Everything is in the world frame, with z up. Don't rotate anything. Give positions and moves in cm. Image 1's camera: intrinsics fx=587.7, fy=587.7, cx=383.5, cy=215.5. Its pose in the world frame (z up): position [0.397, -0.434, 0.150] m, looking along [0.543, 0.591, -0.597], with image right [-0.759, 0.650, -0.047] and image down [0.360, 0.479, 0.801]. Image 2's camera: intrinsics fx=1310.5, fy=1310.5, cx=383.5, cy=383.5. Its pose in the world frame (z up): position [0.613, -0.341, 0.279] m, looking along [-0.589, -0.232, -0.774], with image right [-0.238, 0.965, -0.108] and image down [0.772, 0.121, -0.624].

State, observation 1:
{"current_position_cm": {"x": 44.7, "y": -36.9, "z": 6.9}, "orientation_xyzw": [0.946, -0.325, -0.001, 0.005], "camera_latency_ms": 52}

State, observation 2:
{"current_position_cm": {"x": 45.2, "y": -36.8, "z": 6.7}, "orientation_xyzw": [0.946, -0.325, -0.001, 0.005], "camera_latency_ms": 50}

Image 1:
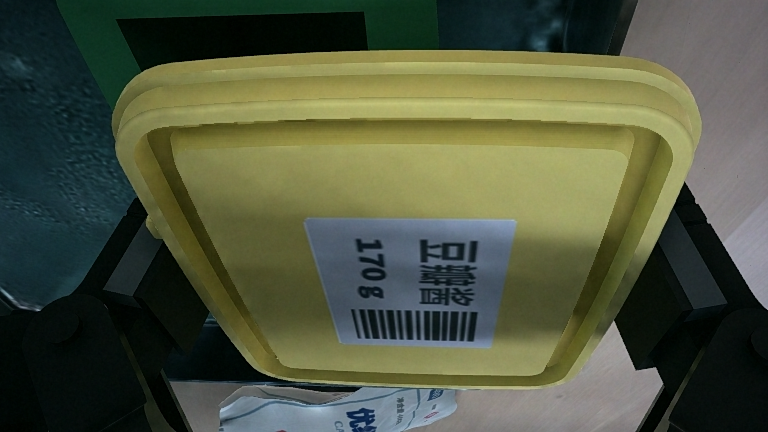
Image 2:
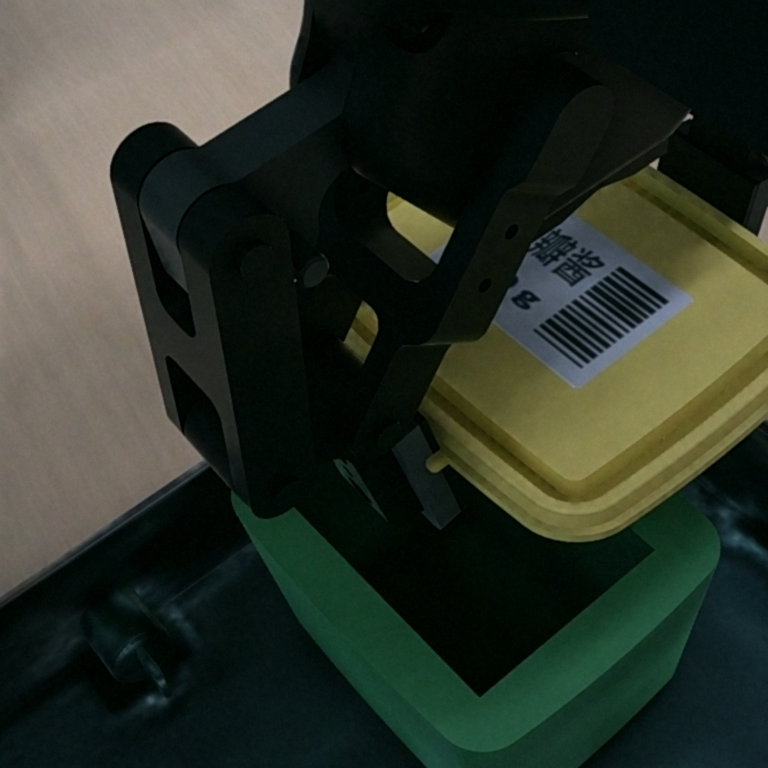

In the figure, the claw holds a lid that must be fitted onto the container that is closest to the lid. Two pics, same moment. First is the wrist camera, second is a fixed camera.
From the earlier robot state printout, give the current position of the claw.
{"x": 45.2, "y": -36.8, "z": 6.7}
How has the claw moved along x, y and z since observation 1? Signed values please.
{"x": 0.5, "y": 0.1, "z": -0.2}
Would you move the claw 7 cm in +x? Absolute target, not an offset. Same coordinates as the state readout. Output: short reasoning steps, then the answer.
Now at {"x": 45.2, "y": -36.8, "z": 6.7}
Move by {"x": 7.0, "y": 0.0, "z": 0.0}
x: 45.2 + 7.0 = 52.2
y: -36.8 + 0.0 = -36.8
z: 6.7 + 0.0 = 6.7
Answer: {"x": 52.2, "y": -36.8, "z": 6.7}
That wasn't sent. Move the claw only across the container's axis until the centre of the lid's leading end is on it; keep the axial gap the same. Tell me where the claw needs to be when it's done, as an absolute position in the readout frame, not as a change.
{"x": 47.7, "y": -37.9, "z": 6.7}
